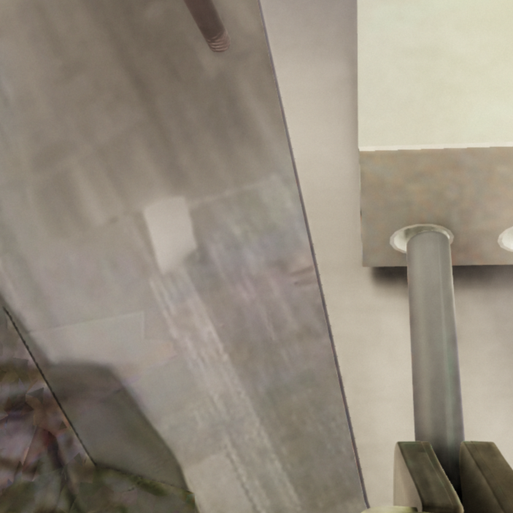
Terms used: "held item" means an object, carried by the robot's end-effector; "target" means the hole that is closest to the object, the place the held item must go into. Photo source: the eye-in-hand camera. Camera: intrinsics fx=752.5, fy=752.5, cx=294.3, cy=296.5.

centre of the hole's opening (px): (421, 239)
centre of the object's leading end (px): (428, 238)
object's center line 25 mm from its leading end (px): (433, 324)
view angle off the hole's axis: 60°
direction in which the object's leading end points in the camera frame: [0.02, -0.89, 0.45]
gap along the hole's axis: 1 mm
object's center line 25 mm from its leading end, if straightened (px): (432, 325)
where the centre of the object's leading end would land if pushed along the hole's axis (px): (427, 236)
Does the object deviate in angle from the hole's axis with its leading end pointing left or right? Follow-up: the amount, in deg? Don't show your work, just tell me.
1° left
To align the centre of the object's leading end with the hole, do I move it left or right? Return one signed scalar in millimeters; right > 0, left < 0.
-2
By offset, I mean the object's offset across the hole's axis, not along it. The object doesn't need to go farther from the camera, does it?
Yes, it does.
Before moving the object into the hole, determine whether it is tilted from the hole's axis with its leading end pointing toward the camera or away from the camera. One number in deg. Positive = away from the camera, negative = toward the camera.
+1
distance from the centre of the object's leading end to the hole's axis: 2 mm
